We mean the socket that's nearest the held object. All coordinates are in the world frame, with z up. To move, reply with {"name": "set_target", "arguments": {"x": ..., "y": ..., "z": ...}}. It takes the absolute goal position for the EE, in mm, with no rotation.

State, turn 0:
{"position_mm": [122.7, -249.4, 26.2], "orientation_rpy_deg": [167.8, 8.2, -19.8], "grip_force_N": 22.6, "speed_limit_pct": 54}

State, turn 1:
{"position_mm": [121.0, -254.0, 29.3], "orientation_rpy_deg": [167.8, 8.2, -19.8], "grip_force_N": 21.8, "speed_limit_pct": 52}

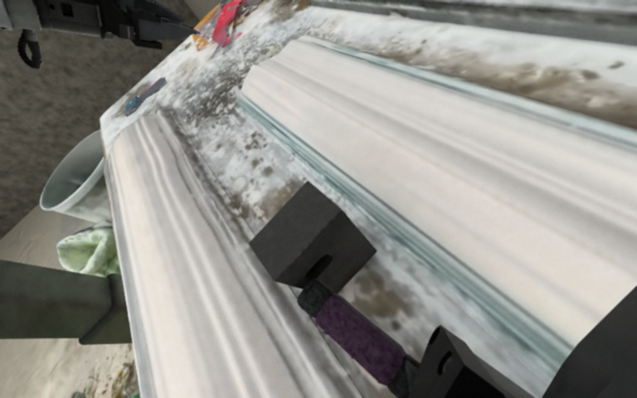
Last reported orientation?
[167.8, 8.2, -19.8]
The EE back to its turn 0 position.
{"name": "set_target", "arguments": {"x": 122.7, "y": -249.4, "z": 26.2}}
